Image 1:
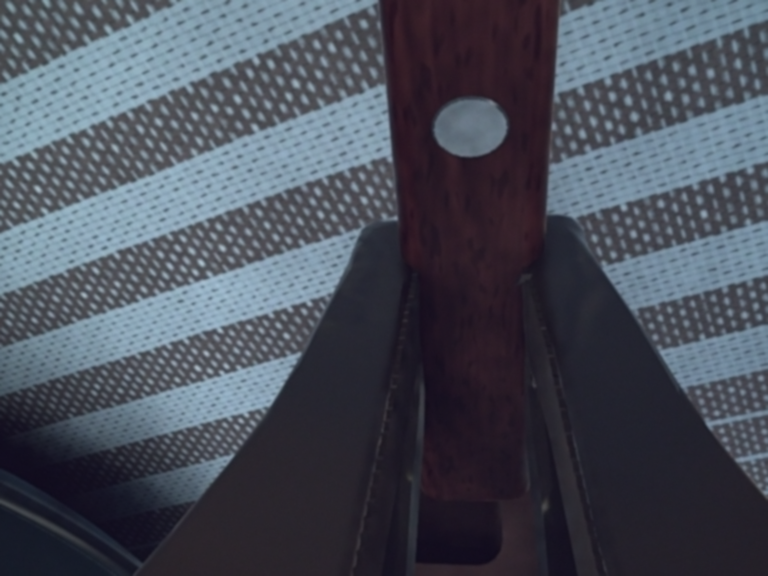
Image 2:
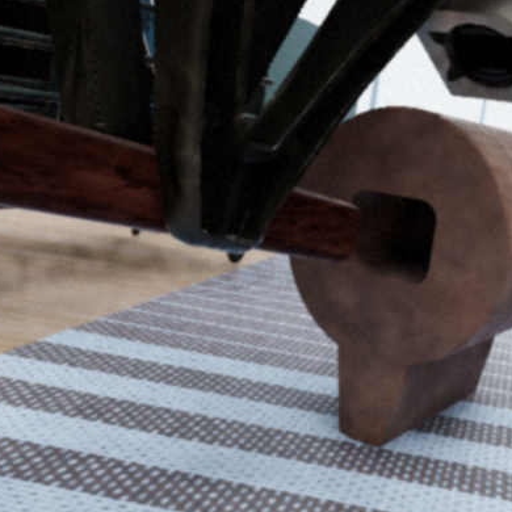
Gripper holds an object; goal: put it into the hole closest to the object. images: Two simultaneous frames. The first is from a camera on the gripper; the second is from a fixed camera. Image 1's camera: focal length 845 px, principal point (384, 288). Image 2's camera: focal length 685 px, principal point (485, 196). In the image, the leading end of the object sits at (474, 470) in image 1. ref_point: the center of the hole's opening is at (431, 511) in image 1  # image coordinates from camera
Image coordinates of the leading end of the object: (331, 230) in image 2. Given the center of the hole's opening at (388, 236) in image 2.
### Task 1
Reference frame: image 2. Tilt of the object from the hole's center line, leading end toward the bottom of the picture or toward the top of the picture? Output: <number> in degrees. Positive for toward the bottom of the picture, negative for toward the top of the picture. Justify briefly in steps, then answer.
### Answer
Leading end at (331, 230)
50 mm back along its center line: (91, 178)
If it were straight, that would be at (76, 245)
The difference has a component of 65.7 px toward the top of the picture
At about 8.19 px/mm, that's 65.7 / 8.19 = 8.0 mm
Its rear end leans asin(8.0 / 50) = 9° that way, so its leading end points toward the bottom of the picture
Answer: +9
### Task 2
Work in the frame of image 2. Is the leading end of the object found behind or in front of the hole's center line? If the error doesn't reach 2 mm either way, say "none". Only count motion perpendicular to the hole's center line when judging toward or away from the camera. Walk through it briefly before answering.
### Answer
Image 2: leading end at (331, 230), hole at (388, 236)
Image 1: leading end at (474, 470), hole at (431, 511)
Let g be the gap along the axis, d the offset away from image 2's camera, and s the offset downward in image 2
s ≈ -2.0 mm
In image 2 it looks 10.5 mm out along the axis: 0.54 g + 0.84 d + 0.01 s = 10.5
In image 1 it looks 6.0 mm across the axis (right is positive): 0.99 d - 0.16 s = 6.0
Solving: g = 10.6 mm, d = 5.7 mm
Answer: behind
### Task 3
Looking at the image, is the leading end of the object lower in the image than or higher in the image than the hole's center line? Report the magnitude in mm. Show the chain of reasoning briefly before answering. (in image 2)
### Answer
Leading end at (331, 230), hole at (388, 236)
Gap along the axis ≈ 10.5 mm
Pushed straight in, it lands at (363, 228)
Its miss has a component of 10.0 px toward the top of the picture
Scale that way ≈ 5.0 px/mm
Offset = 10.0 / 5.0 = 2.0 mm
Answer: higher, 2.0 mm
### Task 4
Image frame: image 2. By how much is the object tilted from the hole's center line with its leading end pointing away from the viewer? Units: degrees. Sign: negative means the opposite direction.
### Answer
+3
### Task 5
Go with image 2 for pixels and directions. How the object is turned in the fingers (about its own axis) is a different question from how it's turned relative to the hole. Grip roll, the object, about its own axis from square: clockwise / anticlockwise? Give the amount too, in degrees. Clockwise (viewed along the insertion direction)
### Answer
0°
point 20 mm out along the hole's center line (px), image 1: (426, 419)
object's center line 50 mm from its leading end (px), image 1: (471, 201)
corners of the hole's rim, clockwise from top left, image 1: (368, 463), (500, 466), (503, 566), (356, 561)
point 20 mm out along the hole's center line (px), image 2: (325, 241)
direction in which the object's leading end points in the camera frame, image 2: [0.38, 0.17, 0.91]
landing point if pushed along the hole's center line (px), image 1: (474, 516)
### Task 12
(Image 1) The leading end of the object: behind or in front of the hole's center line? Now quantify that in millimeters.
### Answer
in front, 0.8 mm
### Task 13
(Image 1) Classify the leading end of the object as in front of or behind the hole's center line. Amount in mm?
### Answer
in front, 0.8 mm
